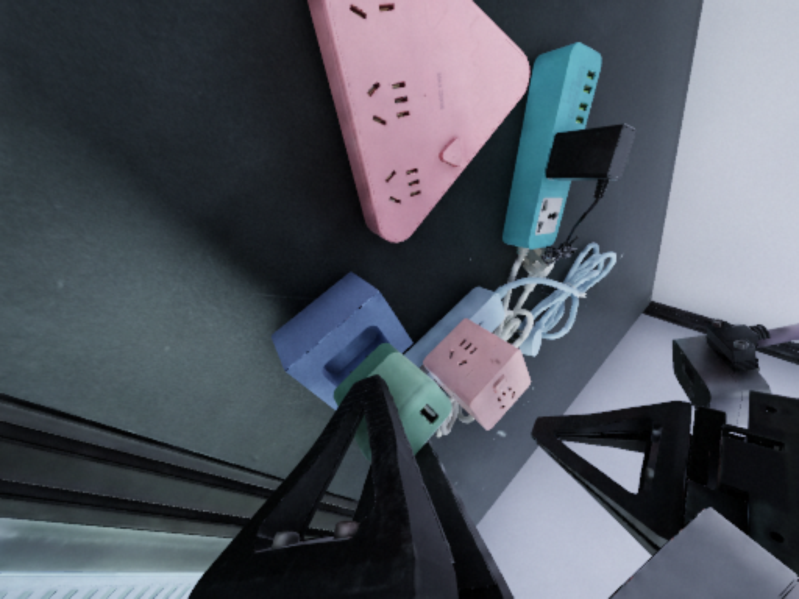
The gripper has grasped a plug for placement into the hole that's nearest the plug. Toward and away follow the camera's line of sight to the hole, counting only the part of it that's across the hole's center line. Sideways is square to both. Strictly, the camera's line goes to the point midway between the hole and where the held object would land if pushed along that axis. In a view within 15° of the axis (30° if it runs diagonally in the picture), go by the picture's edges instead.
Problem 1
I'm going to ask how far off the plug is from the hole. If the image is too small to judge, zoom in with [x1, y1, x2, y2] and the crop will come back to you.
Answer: [260, 290, 460, 490]
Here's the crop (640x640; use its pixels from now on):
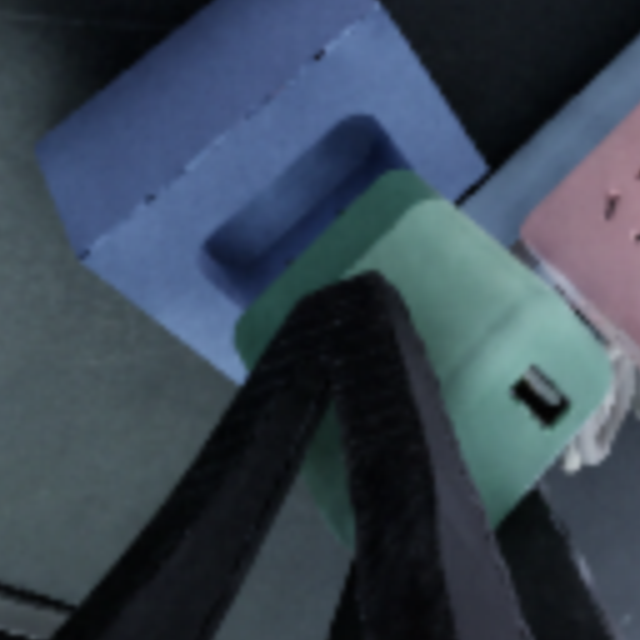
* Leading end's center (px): (319, 241)
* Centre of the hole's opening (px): (314, 219)
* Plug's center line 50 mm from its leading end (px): (452, 403)
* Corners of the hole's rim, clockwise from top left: (183, 258), (363, 100), (427, 186), (268, 333)
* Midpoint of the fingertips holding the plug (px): (403, 350)
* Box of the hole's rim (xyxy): [183, 100, 427, 333]
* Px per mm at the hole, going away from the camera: 3.6
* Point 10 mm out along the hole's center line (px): (336, 246)
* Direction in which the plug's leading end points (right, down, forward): [-0.50, -0.26, 0.83]
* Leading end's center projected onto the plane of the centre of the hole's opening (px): (288, 202)
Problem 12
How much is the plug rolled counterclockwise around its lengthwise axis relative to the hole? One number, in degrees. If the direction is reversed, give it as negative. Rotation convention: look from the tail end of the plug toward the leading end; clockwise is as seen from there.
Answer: 3
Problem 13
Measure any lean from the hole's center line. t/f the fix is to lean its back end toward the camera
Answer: false
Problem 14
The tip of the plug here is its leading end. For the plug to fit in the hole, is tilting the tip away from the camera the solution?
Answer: No
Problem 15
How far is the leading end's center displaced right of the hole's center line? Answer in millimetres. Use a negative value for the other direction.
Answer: -1.9
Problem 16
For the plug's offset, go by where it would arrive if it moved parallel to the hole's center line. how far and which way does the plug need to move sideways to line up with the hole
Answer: 1.9 mm right
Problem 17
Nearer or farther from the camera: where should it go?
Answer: farther
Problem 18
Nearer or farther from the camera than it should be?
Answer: nearer
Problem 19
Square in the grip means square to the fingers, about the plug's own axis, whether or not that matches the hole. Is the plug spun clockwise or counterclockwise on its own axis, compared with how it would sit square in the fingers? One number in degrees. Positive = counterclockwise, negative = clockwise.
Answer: 1
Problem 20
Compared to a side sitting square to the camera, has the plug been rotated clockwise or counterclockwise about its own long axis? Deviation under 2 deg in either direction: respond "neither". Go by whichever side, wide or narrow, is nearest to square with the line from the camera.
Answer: Counterclockwise
